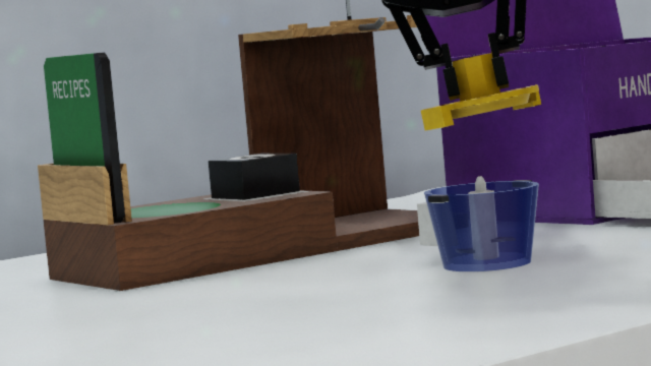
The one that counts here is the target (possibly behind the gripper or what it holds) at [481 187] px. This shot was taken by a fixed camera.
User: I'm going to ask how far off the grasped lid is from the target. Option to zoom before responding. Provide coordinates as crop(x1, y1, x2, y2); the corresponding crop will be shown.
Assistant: crop(380, 20, 590, 230)
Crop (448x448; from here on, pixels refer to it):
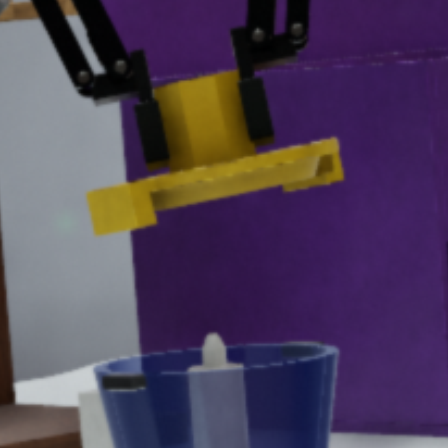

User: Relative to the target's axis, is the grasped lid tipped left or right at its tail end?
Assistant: Left

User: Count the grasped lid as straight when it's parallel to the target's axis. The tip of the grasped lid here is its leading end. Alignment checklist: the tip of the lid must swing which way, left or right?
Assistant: left

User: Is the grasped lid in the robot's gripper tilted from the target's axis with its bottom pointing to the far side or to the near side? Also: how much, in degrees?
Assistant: Near side, 2 degrees

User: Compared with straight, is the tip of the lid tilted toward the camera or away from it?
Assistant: The tip is tilted 2° toward the camera.

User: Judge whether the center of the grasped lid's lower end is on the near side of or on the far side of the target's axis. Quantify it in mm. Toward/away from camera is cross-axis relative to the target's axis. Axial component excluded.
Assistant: Hard to tell from this view: probably between 12 mm to the near side and 13 mm to the far side. A closer look or another angle would help.
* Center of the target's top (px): (215, 358)
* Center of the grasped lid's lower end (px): (222, 207)
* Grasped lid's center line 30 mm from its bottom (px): (200, 101)
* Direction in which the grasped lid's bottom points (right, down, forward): [0.21, 0.98, 0.04]
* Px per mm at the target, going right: 3.6
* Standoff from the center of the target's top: 41 mm
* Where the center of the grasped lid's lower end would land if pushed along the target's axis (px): (234, 355)
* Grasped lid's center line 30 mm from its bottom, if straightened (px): (214, 99)
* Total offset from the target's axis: 6 mm
